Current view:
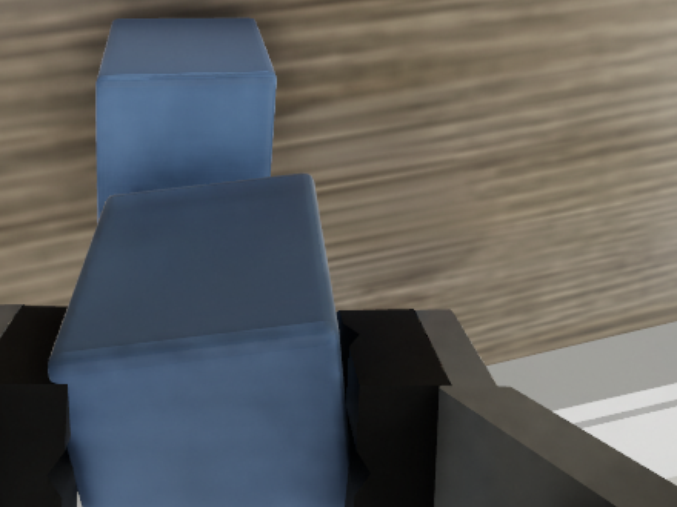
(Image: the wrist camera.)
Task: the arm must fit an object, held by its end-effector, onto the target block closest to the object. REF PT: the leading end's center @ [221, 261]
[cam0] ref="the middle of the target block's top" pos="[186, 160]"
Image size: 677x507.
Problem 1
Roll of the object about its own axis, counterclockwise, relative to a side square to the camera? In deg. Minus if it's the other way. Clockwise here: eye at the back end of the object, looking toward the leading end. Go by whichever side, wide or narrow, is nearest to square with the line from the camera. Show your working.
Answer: Across its leading end, its midline runs from [121, 273] to [321, 249]
Square to the camera, that would run from [119, 257] to [321, 265]
So it's rolled about 11° counterclockwise
Answer: 11
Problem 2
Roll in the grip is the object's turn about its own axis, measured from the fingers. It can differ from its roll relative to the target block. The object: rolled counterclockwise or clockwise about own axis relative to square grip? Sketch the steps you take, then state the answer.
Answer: Across its leading end, its midline runs from [121, 273] to [321, 249]
Square in the fingers, that would run from [119, 259] to [321, 262]
So it's rolled about 9° counterclockwise
Answer: counterclockwise
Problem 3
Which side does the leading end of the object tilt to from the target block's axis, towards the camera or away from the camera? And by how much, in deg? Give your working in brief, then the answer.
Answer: If it were straight, the object would be seen about 41° from end-on
It's seen about 42° from end-on
Its back end leans 42 - 41 = 1° away from the camera, so its leading end points towards the camera
Answer: towards, 1°
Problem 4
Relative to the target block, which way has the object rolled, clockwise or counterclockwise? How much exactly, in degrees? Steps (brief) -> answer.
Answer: Across its leading end, its midline runs from [121, 273] to [321, 249]
Matched to the target block, that would run from [119, 260] to [321, 262]
So it's rolled about 9° counterclockwise
Answer: counterclockwise, 9°
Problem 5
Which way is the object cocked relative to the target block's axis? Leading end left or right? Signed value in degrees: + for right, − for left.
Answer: 7
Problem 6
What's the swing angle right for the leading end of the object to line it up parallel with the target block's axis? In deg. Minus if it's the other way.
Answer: -7
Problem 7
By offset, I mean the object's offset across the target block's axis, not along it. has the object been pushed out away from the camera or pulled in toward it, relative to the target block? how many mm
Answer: pushed out away from the camera, 8.7 mm
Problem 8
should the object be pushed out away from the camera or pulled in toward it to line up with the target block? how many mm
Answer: pulled in toward the camera, 8.7 mm
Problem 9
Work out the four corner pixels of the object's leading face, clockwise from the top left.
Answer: [103, 191], [312, 167], [329, 324], [137, 347]
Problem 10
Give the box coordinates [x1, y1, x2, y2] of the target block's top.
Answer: [92, 74, 278, 244]
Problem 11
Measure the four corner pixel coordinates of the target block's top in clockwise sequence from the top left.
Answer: [92, 79], [278, 74], [269, 231], [96, 244]
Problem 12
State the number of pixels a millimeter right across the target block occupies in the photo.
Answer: 6.3
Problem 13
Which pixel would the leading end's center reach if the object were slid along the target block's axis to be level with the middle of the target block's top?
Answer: [216, 203]
